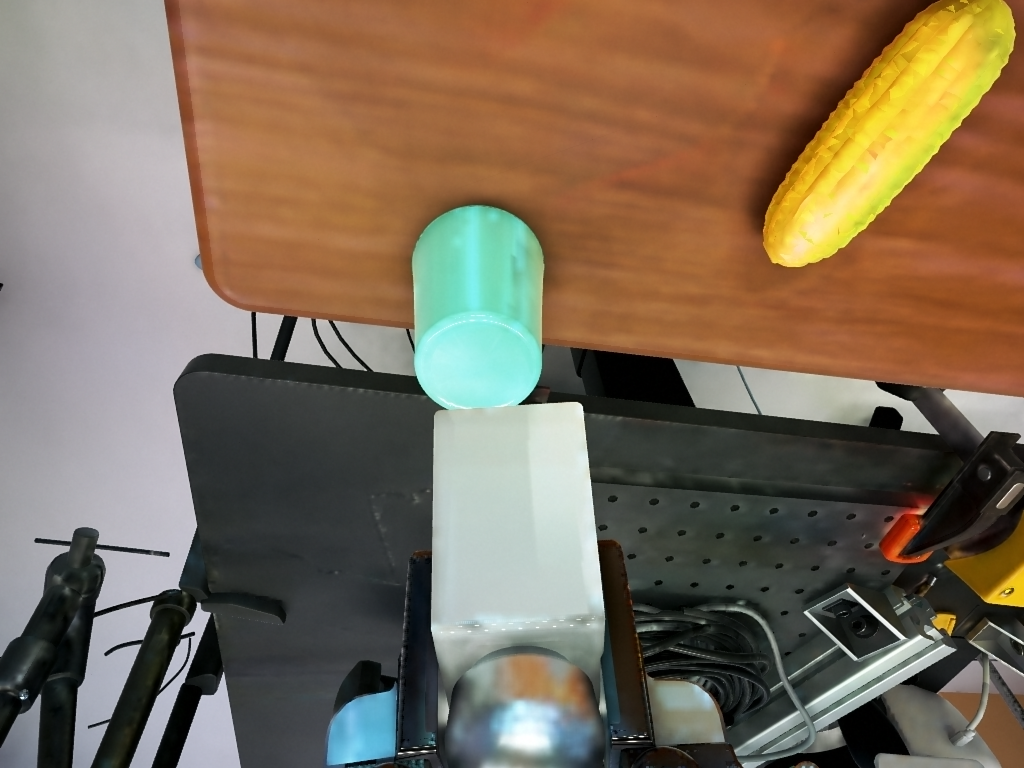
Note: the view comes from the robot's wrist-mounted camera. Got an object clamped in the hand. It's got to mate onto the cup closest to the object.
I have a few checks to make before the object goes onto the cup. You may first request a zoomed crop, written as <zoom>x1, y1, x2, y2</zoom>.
<zoom>160, 148, 780, 768</zoom>
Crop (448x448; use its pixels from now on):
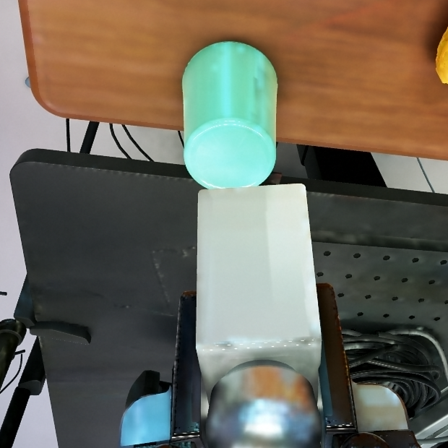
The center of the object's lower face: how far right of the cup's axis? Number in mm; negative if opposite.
8.3
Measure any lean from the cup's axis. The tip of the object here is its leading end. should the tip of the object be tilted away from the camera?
no
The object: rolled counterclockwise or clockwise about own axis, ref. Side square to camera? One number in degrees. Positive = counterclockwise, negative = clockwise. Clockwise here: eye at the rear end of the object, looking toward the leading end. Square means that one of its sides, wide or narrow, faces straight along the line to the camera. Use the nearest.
1
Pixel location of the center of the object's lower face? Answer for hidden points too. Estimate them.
(254, 225)
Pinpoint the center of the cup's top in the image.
(230, 159)
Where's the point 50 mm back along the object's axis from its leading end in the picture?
(260, 354)
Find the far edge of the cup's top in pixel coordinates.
(231, 195)
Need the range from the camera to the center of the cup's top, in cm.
19.2 cm
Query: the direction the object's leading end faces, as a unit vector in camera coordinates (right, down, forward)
[-0.03, -0.56, 0.83]
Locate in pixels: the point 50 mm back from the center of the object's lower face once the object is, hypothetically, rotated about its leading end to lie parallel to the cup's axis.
(262, 359)
